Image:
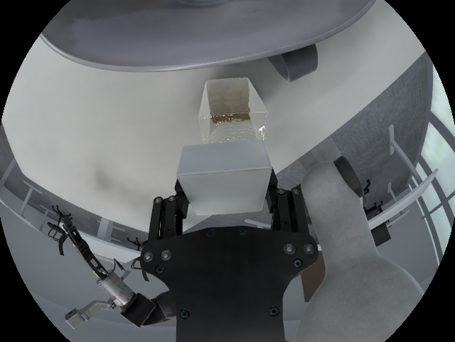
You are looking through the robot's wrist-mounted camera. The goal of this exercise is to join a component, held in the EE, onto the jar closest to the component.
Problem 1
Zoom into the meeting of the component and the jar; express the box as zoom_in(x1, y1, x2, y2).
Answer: zoom_in(170, 90, 320, 240)
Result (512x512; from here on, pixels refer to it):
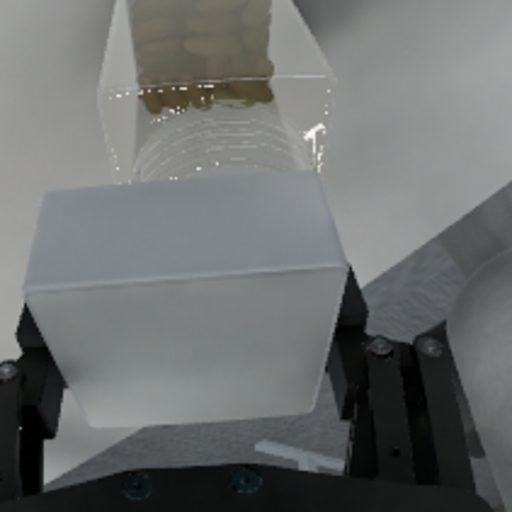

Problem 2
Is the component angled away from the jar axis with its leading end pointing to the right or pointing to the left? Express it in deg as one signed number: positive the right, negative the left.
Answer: 0.5

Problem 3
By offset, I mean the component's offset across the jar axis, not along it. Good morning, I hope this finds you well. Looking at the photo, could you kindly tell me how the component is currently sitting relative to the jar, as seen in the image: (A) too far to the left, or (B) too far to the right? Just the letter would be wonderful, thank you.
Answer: A

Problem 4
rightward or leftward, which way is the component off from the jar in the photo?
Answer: leftward

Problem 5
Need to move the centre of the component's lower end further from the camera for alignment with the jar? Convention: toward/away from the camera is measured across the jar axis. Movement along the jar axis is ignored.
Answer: No

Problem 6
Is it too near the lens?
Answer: No

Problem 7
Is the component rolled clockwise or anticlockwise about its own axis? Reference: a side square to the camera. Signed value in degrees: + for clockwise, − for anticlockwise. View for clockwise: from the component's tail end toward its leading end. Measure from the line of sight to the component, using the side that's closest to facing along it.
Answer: -2.2

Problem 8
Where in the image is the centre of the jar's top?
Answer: (231, 238)

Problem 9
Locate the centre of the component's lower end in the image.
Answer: (189, 271)

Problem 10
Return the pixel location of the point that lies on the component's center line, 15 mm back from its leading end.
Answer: (191, 323)

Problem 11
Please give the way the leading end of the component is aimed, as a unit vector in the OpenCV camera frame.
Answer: [-0.05, -0.76, 0.65]

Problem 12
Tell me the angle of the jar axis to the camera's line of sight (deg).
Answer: 46.2

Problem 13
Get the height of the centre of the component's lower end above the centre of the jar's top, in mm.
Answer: 3

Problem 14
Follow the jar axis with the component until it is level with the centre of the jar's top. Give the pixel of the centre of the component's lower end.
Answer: (188, 261)

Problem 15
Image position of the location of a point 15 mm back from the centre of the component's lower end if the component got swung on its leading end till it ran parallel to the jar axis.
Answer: (192, 323)

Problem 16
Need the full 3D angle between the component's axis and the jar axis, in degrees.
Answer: 0.5
